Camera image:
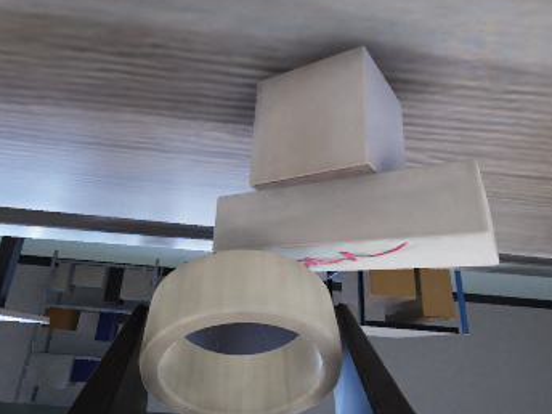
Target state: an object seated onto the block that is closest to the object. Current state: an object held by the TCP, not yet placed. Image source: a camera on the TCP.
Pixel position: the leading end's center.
(241, 313)

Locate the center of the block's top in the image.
(349, 259)

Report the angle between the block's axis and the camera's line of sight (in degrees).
78

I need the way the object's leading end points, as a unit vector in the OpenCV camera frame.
[-0.03, -0.54, 0.84]

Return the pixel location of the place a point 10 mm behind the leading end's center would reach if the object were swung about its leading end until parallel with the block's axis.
(238, 361)

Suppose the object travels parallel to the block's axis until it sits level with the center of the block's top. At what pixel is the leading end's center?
(246, 256)

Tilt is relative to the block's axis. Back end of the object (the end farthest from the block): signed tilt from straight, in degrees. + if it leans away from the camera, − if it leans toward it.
-32°

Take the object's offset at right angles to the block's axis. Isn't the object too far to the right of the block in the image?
No

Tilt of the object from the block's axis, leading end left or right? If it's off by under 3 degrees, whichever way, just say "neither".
Left

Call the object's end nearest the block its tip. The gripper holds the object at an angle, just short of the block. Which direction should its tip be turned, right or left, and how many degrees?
Right, 8 degrees

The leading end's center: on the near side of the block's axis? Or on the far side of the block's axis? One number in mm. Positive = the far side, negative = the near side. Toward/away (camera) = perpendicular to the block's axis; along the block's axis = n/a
3.1

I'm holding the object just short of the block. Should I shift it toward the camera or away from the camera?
I should shift it toward the camera.
